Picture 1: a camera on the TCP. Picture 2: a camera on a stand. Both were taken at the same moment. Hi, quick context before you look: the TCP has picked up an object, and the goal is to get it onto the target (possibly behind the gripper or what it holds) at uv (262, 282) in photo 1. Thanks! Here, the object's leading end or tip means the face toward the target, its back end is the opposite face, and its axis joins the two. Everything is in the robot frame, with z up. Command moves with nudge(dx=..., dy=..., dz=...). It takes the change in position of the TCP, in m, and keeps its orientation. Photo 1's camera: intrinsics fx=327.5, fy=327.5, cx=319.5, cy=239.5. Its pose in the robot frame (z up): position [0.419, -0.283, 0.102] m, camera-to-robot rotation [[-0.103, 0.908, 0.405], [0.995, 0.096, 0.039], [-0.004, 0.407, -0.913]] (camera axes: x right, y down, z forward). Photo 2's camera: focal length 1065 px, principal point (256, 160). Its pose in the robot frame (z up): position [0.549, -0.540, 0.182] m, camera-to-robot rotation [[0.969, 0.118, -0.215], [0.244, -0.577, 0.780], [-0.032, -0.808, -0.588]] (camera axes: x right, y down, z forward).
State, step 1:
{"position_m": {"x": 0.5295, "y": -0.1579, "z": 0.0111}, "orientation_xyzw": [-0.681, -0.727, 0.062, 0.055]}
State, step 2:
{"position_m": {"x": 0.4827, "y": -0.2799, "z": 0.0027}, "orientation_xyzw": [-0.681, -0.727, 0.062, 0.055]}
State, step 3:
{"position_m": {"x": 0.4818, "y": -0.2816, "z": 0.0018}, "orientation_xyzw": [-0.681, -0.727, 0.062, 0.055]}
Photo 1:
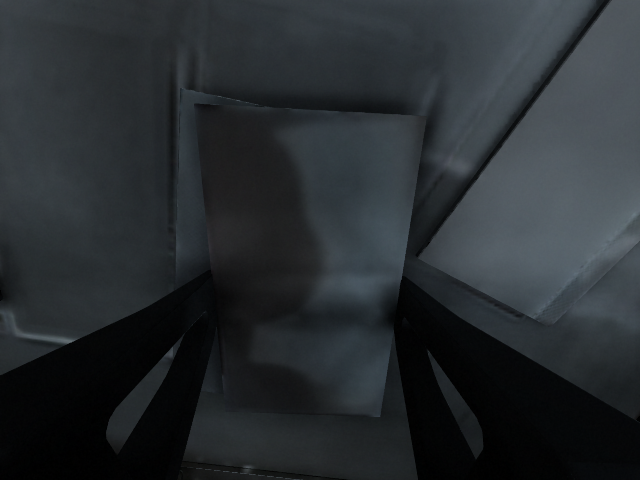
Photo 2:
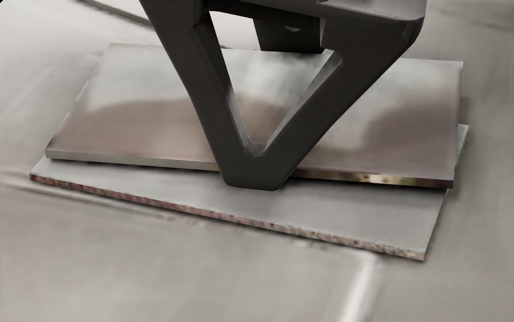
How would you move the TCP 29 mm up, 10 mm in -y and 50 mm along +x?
nudge(dx=0.0500, dy=-0.0100, dz=0.0290)
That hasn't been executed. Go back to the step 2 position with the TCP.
nudge(dx=0.0009, dy=0.0017, dz=0.0009)
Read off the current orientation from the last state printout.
[-0.681, -0.727, 0.062, 0.055]
